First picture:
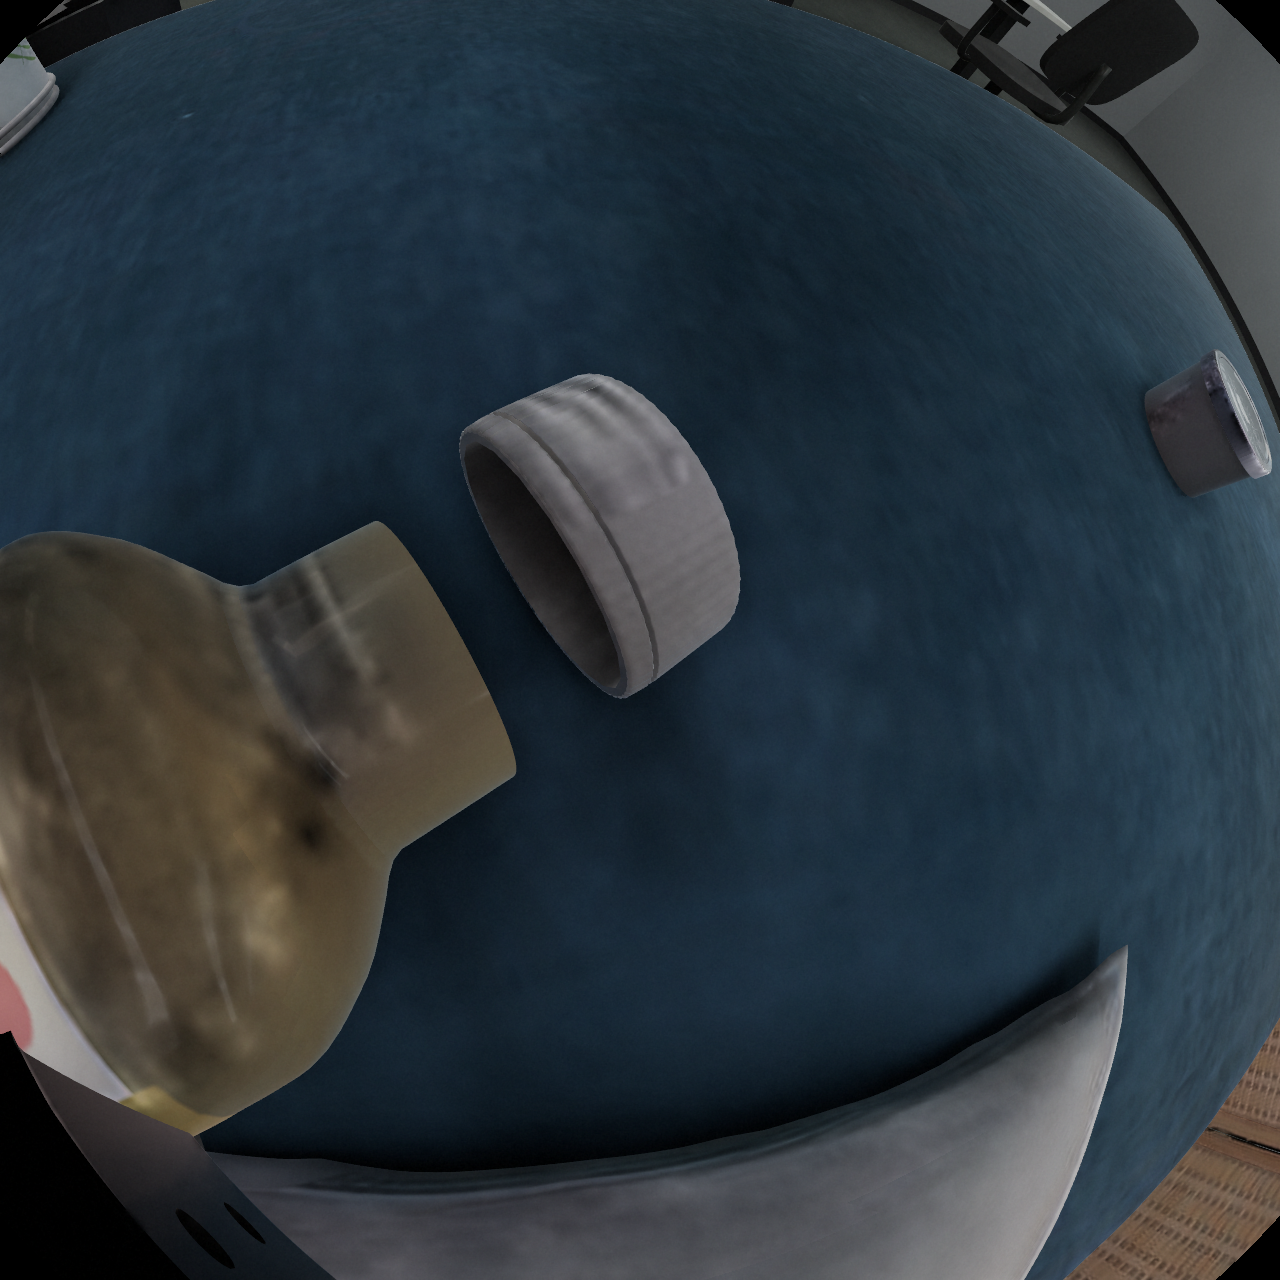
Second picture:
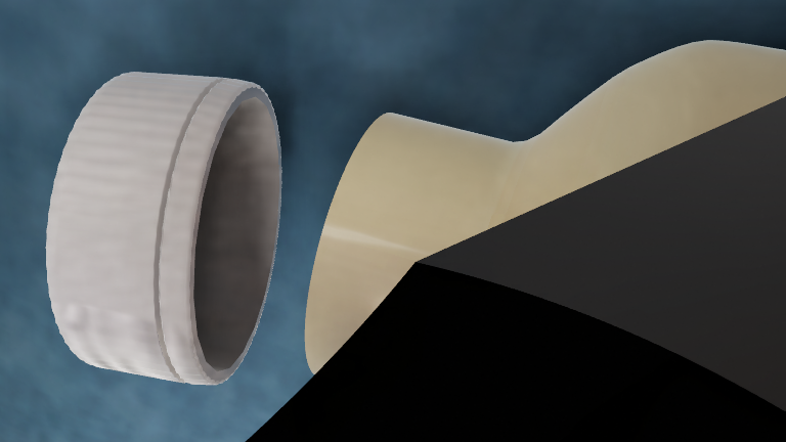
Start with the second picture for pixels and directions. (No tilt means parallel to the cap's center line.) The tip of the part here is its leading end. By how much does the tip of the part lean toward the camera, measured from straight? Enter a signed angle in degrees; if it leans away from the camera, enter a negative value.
-6°

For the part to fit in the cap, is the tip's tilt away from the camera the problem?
Yes

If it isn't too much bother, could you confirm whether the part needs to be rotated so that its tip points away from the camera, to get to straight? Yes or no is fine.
No

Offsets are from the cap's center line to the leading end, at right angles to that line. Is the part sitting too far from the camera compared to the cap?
No

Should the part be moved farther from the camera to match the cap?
Yes

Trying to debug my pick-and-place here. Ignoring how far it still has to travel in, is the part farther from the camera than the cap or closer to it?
Closer

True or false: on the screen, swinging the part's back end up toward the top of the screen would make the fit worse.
False

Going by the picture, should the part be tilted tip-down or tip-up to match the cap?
tip-down
